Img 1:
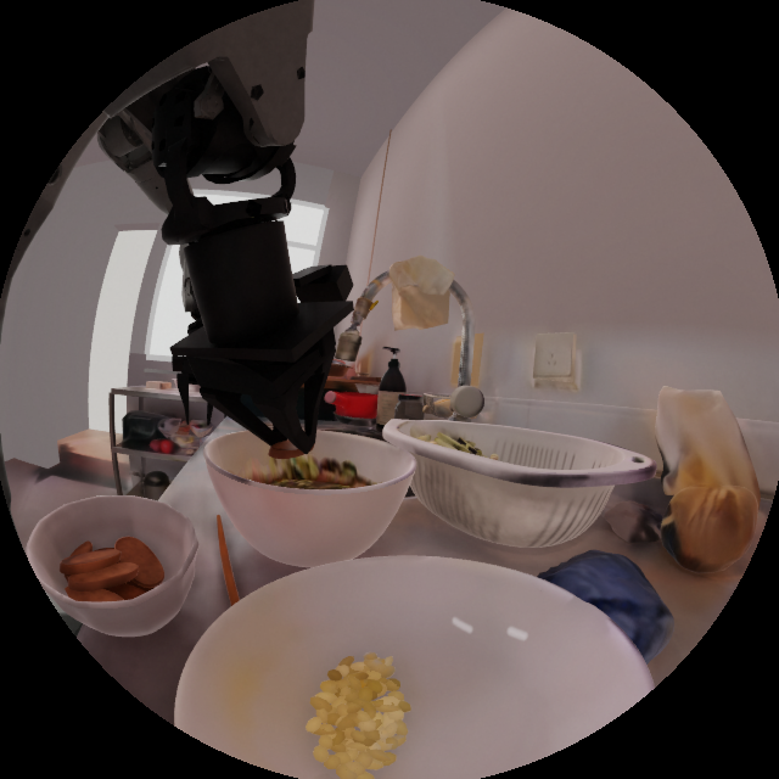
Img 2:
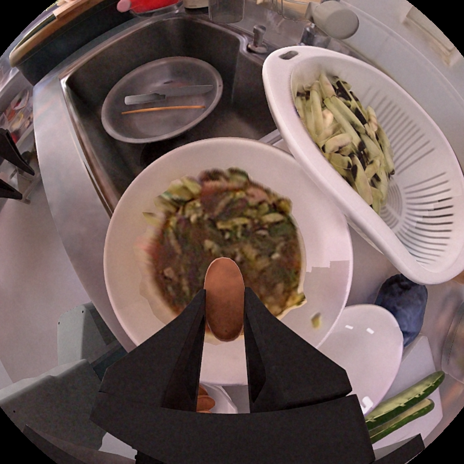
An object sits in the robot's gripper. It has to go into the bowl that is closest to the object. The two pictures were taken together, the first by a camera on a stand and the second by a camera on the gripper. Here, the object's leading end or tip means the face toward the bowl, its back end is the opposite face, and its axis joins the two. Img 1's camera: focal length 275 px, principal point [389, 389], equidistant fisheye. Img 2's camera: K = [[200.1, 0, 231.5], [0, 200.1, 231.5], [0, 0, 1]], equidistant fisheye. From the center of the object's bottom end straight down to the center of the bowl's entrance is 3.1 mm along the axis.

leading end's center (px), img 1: [292, 451]
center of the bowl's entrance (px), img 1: [310, 449]
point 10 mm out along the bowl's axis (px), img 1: [310, 438]
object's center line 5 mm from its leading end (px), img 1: [292, 445]
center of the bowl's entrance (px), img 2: [228, 262]
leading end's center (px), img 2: [225, 302]
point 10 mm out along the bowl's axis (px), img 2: [228, 262]
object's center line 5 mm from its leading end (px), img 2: [224, 304]
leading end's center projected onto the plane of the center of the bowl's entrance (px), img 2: [225, 301]
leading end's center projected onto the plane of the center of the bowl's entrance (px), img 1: [292, 455]
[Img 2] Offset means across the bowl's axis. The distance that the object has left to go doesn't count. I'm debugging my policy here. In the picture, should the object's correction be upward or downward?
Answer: Upward
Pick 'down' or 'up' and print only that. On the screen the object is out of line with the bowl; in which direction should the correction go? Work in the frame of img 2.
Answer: up
